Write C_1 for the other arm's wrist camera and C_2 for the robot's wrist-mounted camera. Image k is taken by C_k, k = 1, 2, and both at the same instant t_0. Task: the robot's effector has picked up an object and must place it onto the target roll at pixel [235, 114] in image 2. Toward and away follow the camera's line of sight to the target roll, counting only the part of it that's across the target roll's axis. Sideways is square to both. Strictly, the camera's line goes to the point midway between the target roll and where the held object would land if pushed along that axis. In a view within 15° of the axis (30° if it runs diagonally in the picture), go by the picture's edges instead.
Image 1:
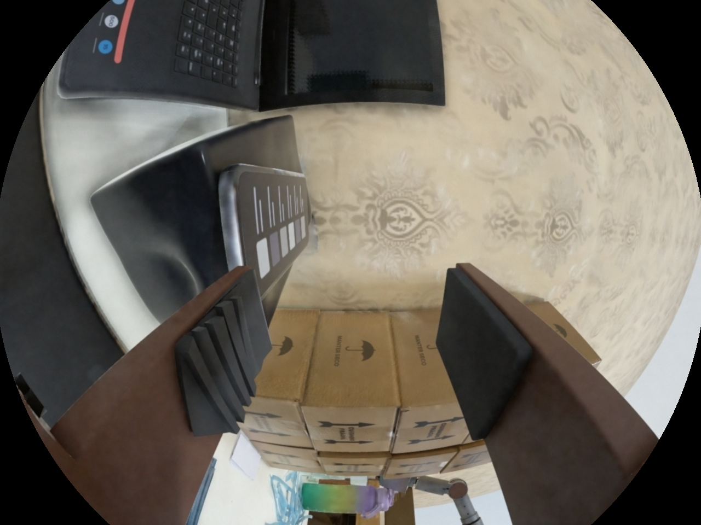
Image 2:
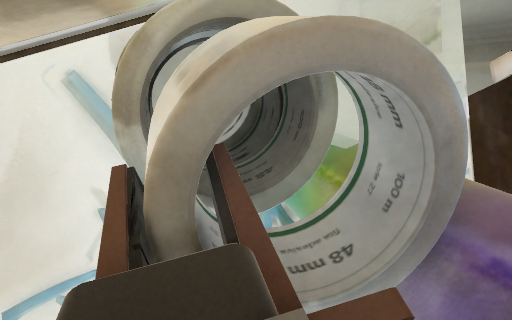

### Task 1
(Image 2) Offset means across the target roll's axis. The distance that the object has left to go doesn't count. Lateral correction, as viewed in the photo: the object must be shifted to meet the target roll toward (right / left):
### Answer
Left
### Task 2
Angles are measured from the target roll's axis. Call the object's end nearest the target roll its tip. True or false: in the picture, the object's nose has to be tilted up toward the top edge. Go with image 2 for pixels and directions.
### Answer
False
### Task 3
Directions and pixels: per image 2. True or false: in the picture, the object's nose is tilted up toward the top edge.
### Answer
True
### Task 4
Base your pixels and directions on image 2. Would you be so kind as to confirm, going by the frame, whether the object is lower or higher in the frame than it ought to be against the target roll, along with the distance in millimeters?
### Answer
Lower, 12 mm
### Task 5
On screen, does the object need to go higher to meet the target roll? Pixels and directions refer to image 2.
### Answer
Yes
